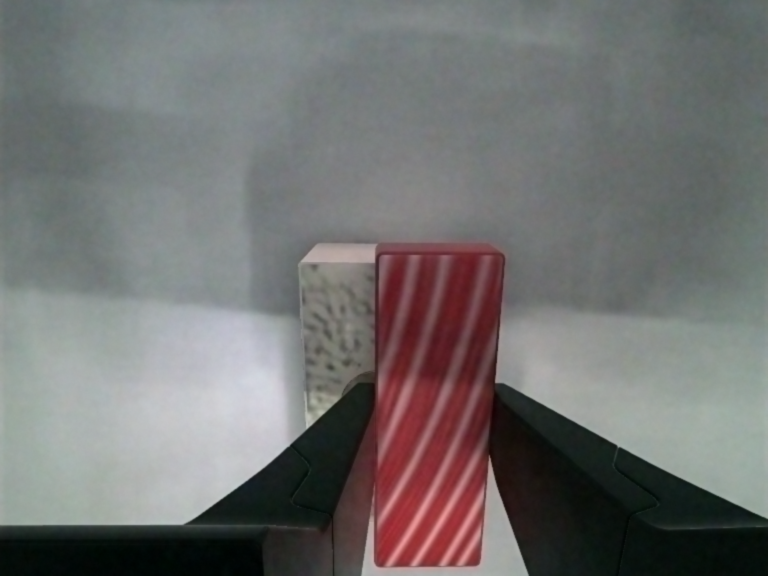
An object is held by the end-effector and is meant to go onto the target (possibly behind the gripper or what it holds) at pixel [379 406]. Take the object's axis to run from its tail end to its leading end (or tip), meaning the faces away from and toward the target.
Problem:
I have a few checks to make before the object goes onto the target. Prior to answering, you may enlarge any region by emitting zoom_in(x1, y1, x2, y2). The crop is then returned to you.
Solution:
zoom_in(260, 126, 710, 576)
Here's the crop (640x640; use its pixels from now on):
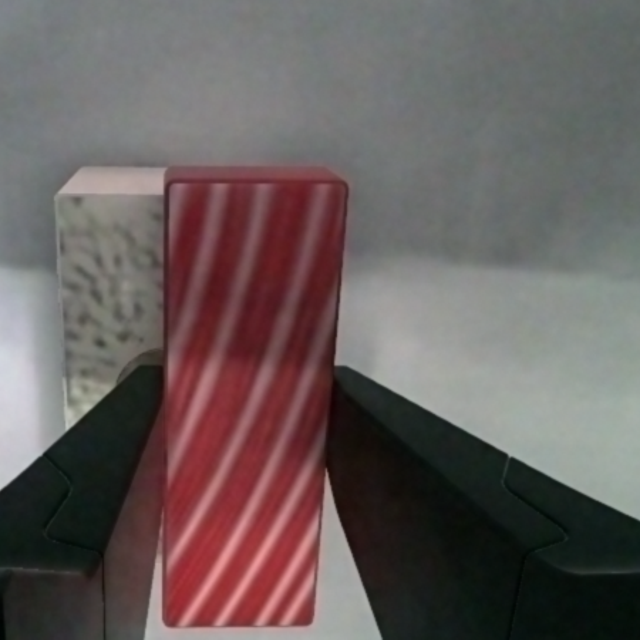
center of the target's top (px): (169, 398)
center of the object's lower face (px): (238, 390)
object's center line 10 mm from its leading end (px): (246, 423)
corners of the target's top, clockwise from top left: (51, 192), (290, 195), (269, 572), (70, 566)
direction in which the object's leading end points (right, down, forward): [-0.02, -0.27, 0.96]
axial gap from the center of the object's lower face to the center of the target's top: 2 mm
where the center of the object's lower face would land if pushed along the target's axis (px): (238, 385)
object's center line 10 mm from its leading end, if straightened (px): (242, 424)
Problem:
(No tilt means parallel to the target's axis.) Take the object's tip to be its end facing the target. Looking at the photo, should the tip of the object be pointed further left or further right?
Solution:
It should be pointed further right.
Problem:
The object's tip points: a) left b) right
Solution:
a
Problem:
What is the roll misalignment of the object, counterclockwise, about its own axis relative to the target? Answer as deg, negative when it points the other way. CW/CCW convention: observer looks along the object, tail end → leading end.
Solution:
0
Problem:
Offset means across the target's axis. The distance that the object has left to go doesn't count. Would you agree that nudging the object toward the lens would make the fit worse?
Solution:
Yes
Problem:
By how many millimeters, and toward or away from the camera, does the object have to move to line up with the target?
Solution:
2 mm away from the camera.
